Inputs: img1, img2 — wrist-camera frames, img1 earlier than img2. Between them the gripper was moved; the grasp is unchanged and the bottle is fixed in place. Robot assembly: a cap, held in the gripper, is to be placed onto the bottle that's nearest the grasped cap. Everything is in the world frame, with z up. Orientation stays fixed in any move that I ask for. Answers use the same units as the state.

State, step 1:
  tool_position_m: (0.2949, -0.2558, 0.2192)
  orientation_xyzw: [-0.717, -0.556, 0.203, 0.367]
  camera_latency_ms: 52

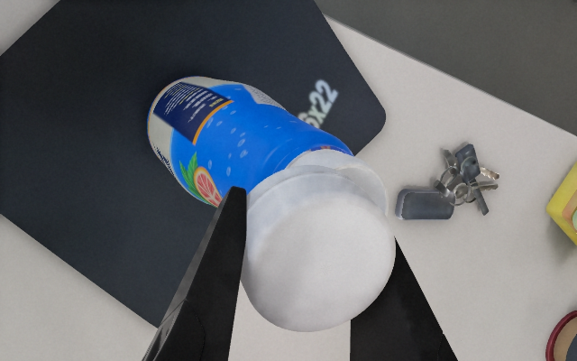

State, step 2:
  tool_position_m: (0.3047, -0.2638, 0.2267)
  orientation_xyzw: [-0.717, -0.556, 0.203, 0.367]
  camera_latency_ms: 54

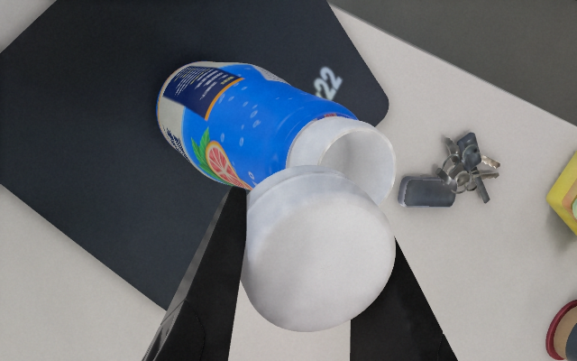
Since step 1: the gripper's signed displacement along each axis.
(0.0098, -0.0080, 0.0075)

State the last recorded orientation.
[-0.717, -0.556, 0.203, 0.367]
